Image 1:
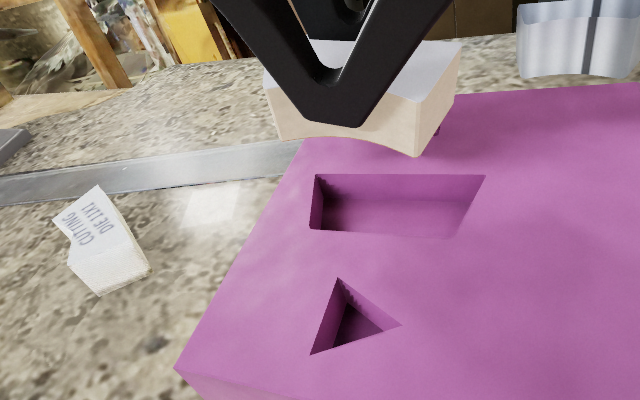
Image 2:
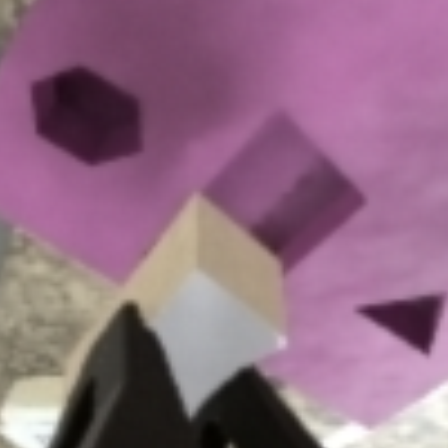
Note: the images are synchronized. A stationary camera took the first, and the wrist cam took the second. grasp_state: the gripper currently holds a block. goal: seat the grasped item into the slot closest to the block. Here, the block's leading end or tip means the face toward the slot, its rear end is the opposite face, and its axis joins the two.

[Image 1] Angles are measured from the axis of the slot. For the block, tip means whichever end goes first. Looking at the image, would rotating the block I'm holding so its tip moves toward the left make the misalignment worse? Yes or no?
Yes
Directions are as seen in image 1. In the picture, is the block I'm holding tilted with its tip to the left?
Yes
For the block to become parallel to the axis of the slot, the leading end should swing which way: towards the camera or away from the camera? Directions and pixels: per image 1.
towards
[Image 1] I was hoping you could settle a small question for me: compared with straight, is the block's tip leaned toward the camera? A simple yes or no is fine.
No
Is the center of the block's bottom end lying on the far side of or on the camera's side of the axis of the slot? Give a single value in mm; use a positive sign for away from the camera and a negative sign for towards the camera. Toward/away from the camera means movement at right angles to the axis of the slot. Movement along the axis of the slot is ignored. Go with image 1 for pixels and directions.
9
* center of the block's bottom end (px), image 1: (355, 120)
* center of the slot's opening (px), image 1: (385, 201)
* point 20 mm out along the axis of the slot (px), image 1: (372, 144)
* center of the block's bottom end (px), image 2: (176, 305)
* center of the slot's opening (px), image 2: (256, 222)
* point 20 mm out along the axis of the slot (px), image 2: (232, 300)
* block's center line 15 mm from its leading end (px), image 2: (175, 369)
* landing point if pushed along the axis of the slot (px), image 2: (207, 219)
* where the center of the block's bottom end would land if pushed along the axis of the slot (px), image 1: (370, 183)
